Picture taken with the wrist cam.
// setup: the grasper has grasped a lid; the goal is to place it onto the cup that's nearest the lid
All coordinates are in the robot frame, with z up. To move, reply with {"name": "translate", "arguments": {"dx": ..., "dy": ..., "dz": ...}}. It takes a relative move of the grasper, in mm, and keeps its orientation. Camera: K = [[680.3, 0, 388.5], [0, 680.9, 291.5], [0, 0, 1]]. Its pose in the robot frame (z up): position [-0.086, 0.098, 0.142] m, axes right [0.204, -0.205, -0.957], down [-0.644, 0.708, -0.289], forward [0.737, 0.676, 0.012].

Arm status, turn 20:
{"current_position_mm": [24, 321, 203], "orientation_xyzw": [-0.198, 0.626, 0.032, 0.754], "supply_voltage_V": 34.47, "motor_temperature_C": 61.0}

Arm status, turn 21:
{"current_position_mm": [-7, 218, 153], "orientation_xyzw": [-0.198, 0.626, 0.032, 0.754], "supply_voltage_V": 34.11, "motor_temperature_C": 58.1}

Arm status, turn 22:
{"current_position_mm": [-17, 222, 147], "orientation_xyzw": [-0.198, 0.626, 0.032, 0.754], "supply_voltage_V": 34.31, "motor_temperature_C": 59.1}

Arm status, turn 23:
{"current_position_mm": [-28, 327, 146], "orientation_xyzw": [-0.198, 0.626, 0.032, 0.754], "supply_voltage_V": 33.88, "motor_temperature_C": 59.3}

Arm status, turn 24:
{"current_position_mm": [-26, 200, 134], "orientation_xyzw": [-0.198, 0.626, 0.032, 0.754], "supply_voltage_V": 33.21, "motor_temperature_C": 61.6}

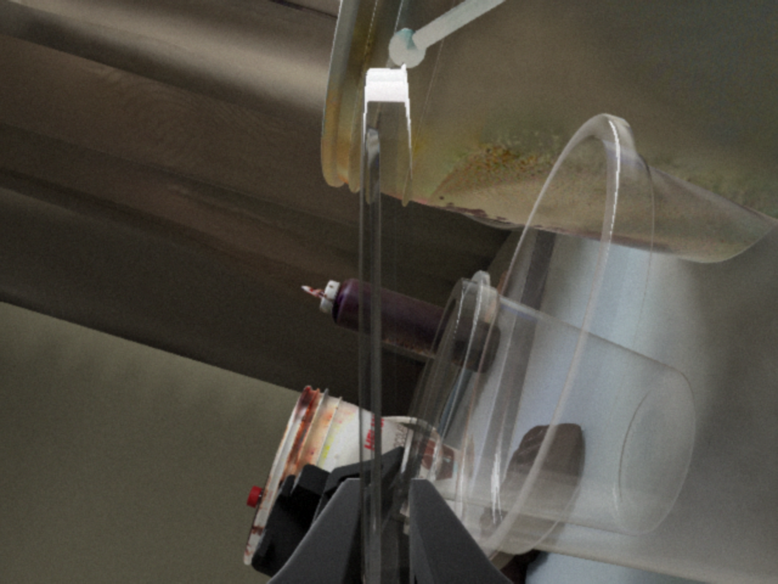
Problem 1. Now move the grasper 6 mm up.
{"name": "translate", "arguments": {"dx": 0, "dy": 0, "dz": 6}}
